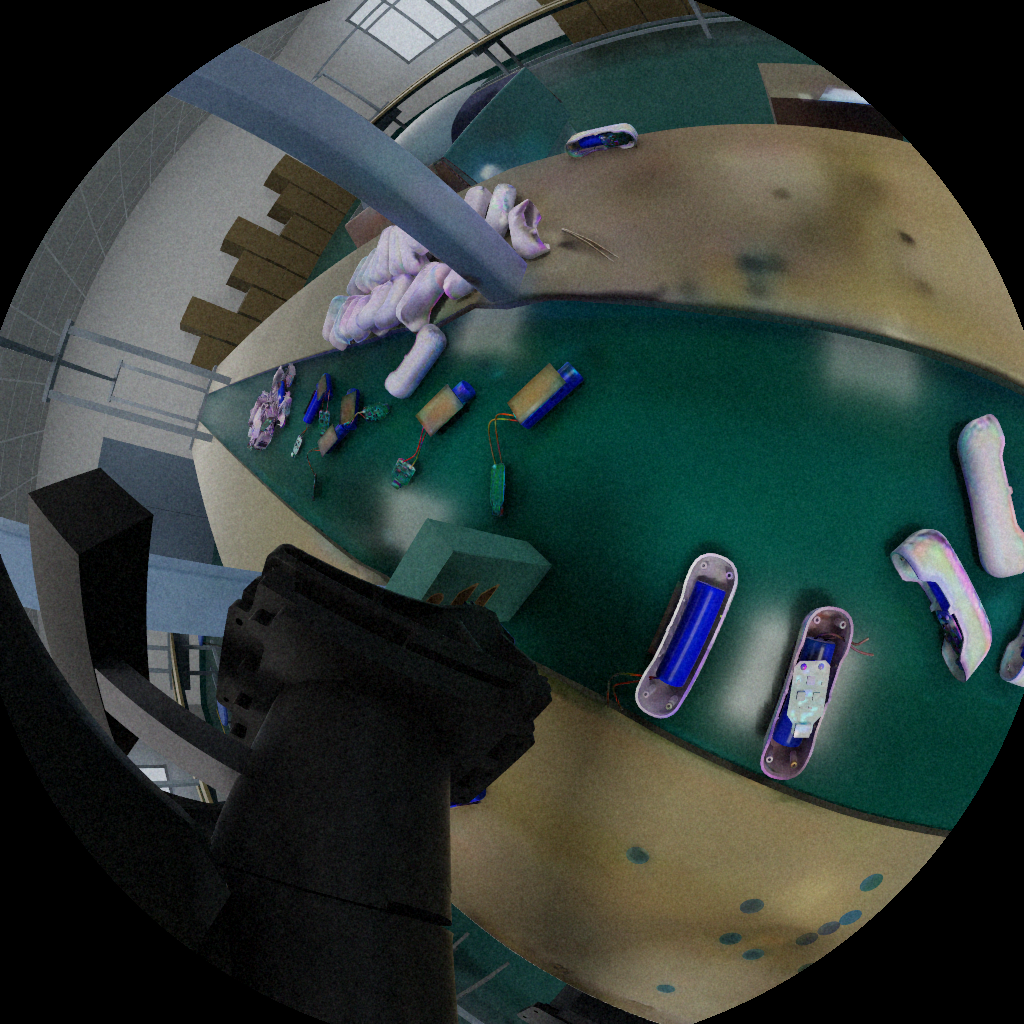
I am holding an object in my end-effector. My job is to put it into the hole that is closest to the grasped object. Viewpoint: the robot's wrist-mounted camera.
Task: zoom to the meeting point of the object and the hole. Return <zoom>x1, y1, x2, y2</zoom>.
<zoom>430, 560, 530, 660</zoom>
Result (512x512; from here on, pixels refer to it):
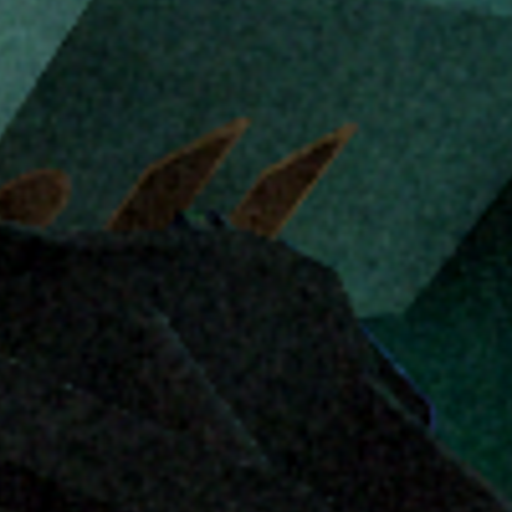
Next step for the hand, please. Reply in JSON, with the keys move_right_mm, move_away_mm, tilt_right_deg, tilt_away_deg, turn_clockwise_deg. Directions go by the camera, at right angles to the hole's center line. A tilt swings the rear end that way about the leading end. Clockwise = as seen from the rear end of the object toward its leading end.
{"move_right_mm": 0.1, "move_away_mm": 0.0, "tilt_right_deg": -1, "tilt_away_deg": 5, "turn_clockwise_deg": 0}
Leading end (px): [173, 240]
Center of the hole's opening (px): [151, 211]
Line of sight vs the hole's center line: 61 degrees
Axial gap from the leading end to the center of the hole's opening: 4.7 mm
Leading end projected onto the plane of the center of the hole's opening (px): [151, 211]
